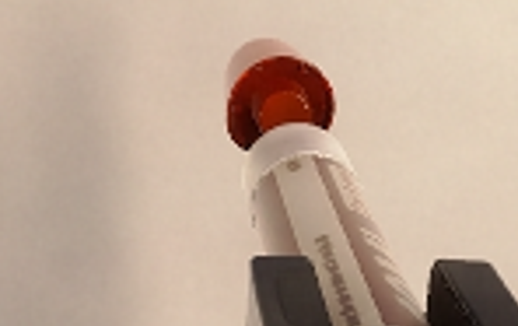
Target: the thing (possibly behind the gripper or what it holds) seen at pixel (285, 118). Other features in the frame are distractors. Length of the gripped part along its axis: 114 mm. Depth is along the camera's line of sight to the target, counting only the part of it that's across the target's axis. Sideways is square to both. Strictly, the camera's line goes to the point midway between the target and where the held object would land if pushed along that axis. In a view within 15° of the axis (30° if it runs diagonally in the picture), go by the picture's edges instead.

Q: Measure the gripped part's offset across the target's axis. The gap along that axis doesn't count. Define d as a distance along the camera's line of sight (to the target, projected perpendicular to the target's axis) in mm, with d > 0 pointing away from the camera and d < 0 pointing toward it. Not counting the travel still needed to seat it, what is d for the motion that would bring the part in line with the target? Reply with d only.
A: -9
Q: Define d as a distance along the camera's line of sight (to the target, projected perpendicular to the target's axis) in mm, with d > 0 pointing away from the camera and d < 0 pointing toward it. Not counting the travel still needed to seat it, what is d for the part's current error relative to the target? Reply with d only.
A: 9
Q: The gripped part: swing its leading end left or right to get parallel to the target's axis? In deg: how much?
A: 1° left
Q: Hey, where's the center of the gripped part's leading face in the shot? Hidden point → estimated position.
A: (295, 173)
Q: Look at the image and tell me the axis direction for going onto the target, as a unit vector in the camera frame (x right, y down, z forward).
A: [-0.02, -0.34, 0.94]
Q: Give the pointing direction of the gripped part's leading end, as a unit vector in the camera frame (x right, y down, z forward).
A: [0.00, -0.35, 0.94]
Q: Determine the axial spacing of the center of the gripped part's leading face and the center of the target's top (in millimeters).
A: 1
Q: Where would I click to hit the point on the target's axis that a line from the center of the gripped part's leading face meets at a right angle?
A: (287, 120)
